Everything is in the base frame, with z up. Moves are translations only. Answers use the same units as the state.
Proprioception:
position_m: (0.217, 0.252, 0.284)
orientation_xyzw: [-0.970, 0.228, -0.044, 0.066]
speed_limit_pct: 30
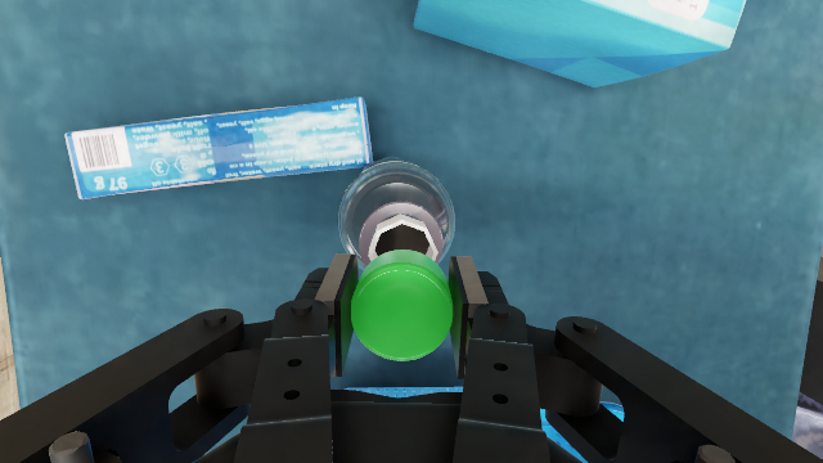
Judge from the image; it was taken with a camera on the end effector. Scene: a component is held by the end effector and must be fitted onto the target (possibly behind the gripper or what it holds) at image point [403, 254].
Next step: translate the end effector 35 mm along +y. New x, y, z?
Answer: (0.217, 0.287, 0.284)

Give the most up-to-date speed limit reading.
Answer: 30%
